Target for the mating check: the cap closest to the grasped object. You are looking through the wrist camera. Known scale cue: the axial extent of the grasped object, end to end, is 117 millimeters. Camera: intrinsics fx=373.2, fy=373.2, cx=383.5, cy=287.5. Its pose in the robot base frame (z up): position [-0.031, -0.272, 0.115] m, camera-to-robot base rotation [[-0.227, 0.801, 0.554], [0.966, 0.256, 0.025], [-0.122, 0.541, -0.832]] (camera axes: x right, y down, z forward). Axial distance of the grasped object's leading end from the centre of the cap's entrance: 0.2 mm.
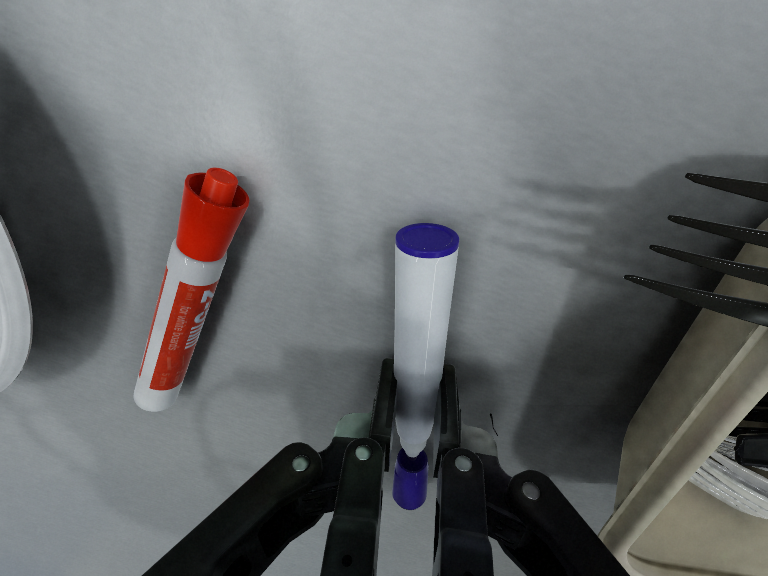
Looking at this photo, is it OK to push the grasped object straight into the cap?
Yes. It's lined up and straight, so push it straight in.

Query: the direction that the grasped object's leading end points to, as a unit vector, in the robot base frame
[0.97, 0.23, -0.04]

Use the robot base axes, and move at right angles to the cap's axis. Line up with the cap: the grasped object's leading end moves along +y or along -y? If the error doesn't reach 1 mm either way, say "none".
none

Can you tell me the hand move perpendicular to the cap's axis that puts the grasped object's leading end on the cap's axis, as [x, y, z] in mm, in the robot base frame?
[0.0, -0.2, 0.0]

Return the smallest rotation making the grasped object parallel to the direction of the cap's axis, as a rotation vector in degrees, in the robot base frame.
[0, -2, -1]
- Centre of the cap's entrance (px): (412, 458)
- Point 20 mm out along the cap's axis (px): (414, 432)
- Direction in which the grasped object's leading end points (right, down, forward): [0.00, 0.82, 0.58]
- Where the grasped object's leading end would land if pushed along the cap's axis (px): (412, 458)
